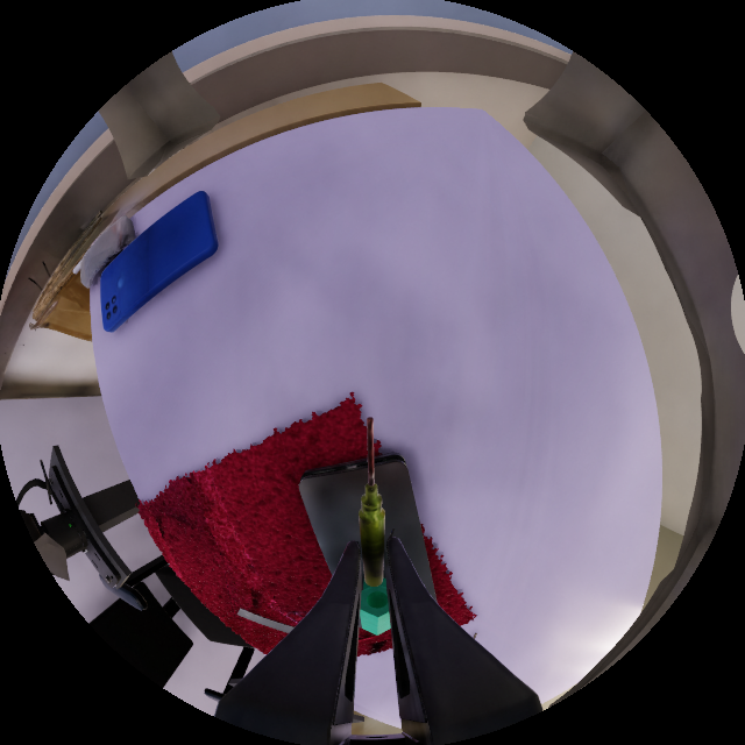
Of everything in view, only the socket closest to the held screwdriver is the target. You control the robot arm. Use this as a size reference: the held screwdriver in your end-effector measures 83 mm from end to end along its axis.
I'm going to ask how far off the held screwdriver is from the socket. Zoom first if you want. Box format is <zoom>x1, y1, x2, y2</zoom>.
<zoom>310, 510, 430, 630</zoom>
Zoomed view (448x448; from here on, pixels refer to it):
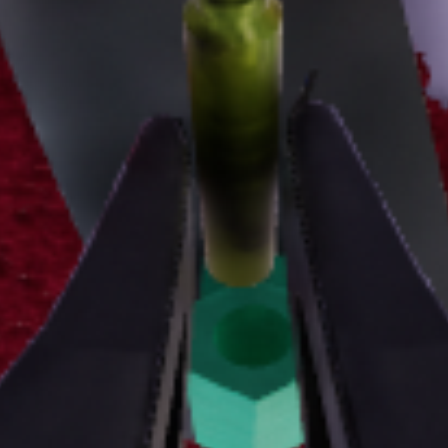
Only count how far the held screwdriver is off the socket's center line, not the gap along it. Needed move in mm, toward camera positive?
2.1 mm
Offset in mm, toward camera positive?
-2.1 mm
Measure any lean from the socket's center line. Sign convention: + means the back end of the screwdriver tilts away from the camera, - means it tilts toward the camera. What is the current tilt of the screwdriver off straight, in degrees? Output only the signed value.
+4
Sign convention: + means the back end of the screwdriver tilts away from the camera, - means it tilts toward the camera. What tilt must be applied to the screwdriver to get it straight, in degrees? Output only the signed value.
-4
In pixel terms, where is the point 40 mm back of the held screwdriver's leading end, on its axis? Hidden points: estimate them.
(234, 63)
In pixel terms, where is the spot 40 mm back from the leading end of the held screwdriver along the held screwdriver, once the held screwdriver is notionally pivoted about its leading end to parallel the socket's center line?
(238, 83)
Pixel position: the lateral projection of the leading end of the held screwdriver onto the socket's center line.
(254, 277)
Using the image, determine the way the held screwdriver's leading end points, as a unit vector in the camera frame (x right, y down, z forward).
[0.02, 0.96, 0.27]
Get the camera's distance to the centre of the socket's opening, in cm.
14.7 cm
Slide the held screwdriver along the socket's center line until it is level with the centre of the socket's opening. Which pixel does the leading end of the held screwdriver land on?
(240, 323)
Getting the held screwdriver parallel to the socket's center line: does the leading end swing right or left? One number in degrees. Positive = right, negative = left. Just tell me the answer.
-1
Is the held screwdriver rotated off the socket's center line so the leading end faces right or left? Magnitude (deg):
right, 1 degree
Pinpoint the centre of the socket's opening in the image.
(253, 336)
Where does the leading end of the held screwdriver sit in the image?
(240, 262)
